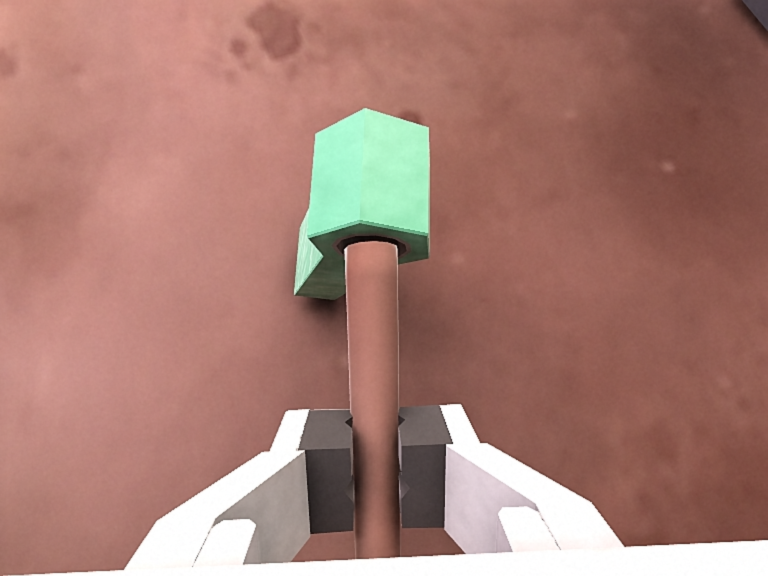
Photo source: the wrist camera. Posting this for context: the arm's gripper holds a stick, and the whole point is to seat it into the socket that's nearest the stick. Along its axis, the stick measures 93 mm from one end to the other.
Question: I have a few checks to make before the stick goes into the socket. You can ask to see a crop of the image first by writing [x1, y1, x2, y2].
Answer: [230, 120, 530, 420]
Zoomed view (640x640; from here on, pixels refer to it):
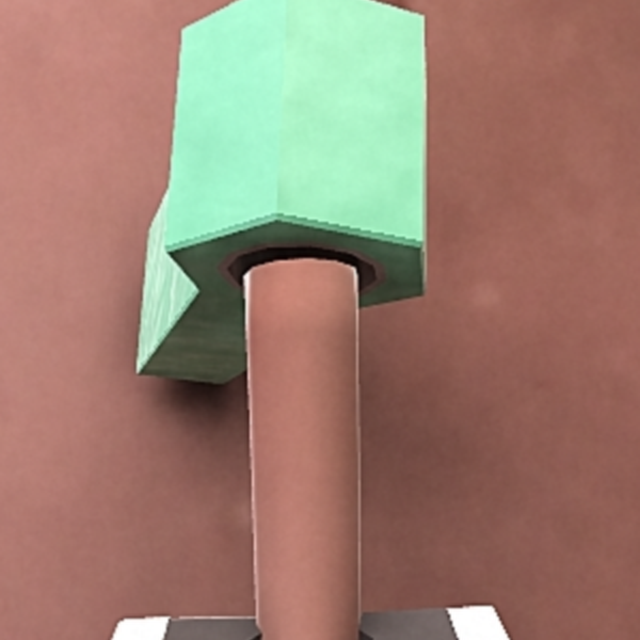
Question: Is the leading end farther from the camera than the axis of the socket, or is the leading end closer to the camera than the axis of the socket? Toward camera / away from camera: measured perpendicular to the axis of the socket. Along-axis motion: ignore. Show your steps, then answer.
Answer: Leading end at [301, 275], socket at [302, 275]
Gap along the axis ≈ 2.7 mm
Pushed straight in, it lands at [302, 251]
Its miss has a component of 24.1 px closer to the camera
Scale that way ≈ 3.21 px/mm
Offset = 24.1 / 3.21 = 7.5 mm
Answer: Closer
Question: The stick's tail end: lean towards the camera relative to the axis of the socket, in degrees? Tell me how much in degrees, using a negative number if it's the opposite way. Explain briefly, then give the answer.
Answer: If it were straight, the stick would be seen about 70° from end-on
It's seen about 74° from end-on
Its tail end leans 74 - 70 = 4° farther from the camera, so its leading end points closer to the camera
Answer: -4
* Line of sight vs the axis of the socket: 70 degrees
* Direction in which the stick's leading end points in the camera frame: [-0.03, -0.98, 0.17]
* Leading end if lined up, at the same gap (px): [301, 298]
